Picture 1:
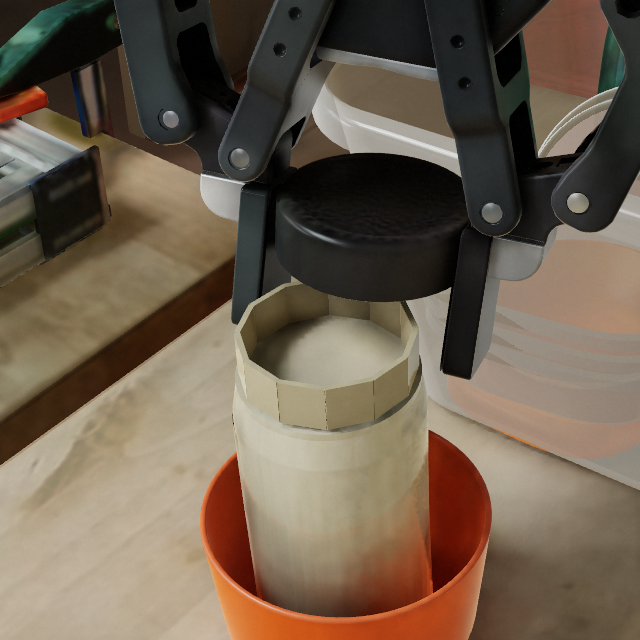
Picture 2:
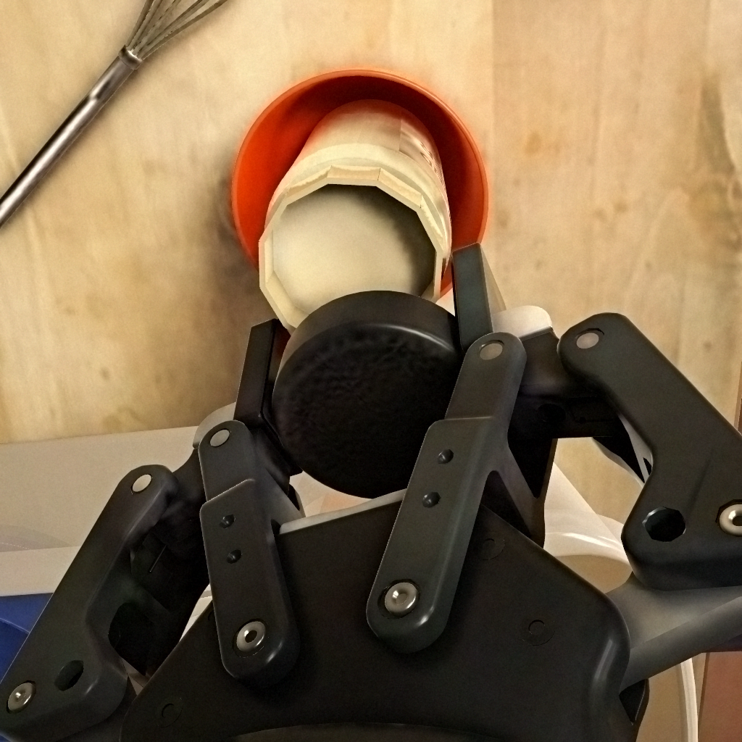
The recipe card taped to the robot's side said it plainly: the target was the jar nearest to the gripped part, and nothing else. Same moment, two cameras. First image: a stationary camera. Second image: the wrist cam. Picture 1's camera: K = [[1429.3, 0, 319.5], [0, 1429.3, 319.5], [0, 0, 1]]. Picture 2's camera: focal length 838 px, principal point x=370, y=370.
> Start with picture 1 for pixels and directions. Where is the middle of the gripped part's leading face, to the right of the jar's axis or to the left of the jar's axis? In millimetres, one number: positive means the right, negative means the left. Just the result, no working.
12.3

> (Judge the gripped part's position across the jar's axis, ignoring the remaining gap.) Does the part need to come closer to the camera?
Yes.

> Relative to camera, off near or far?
Far

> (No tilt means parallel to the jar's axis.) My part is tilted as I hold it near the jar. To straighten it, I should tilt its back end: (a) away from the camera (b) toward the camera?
b

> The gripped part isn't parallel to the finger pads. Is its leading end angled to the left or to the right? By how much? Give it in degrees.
0.0 deg

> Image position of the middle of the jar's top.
x=326, y=329

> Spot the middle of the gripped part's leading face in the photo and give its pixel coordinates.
x=374, y=251

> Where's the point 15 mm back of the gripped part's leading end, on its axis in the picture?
x=378, y=196

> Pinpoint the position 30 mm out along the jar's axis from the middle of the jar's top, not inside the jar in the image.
x=320, y=222

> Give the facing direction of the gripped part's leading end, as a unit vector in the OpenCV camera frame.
[-0.04, 0.85, 0.53]

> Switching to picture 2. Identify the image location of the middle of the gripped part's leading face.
x=382, y=380

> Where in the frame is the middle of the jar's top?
x=350, y=270

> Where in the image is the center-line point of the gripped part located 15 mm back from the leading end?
x=379, y=419

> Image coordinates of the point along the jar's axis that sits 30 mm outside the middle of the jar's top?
x=337, y=321

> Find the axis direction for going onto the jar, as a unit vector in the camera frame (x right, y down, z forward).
[0.06, -0.45, 0.89]

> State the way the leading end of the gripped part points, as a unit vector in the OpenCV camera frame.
[0.06, -0.56, 0.83]

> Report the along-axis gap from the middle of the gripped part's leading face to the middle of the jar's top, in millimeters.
5.1 mm

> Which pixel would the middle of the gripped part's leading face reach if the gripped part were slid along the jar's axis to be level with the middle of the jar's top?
x=383, y=371

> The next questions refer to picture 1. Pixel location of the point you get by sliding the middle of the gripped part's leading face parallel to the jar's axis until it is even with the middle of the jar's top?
x=375, y=268

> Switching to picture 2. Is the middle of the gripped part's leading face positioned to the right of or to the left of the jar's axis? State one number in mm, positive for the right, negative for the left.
11.5

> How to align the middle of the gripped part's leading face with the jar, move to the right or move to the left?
Left
